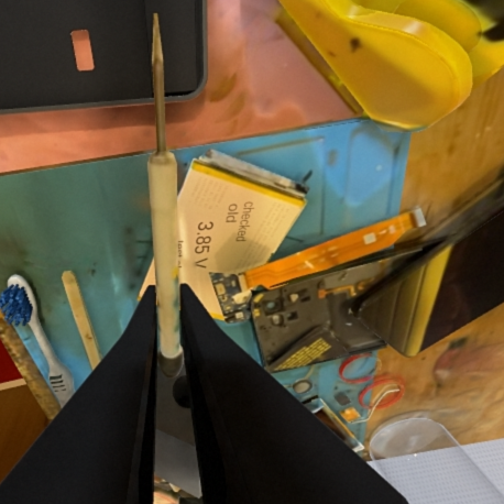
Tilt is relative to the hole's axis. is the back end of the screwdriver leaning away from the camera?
no

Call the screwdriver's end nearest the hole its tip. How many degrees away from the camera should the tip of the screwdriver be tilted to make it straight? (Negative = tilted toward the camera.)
-4°

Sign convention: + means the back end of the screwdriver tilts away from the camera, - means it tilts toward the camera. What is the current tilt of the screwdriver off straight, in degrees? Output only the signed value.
-4

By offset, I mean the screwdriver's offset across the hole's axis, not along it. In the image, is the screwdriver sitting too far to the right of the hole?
No

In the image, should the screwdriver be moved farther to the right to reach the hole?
Yes

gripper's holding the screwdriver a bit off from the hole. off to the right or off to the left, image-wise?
to the left

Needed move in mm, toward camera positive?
-6.5 mm

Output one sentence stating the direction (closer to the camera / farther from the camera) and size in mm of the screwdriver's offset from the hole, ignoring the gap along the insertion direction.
The screwdriver is 6.5 mm closer to the camera.

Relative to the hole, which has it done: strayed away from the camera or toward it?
toward
